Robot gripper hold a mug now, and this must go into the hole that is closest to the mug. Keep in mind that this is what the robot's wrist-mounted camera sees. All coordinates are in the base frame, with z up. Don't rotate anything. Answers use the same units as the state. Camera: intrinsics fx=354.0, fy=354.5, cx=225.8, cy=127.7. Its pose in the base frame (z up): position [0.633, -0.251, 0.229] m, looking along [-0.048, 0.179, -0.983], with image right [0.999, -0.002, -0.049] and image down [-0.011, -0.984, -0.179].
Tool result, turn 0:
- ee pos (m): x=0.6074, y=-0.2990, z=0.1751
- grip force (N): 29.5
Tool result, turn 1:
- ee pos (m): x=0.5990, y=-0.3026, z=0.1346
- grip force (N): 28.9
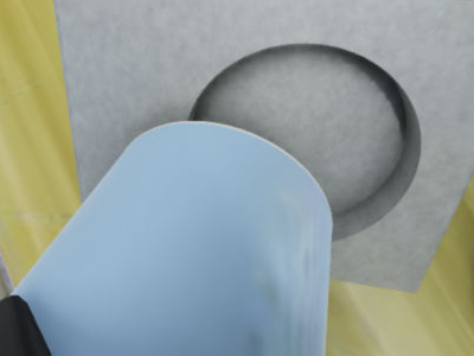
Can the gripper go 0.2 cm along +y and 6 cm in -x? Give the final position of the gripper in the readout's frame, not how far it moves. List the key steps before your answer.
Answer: Now at x=0.5990, y=-0.3026, z=0.1346
Move by x=-0.0600, y=0.0020, z=0.0000
x: 0.5990 - 0.0600 = 0.5390
y: -0.3026 + 0.0020 = -0.3006
z: 0.1346 + 0.0000 = 0.1346
So: x=0.5390, y=-0.3006, z=0.1346

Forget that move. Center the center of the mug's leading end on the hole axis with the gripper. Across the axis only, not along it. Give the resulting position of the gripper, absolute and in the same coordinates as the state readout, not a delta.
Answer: x=0.6264, y=-0.2891, z=0.1480

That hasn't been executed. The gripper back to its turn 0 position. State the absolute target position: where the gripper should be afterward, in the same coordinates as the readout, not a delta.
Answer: x=0.6074, y=-0.2990, z=0.1751

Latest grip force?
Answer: 28.9 N
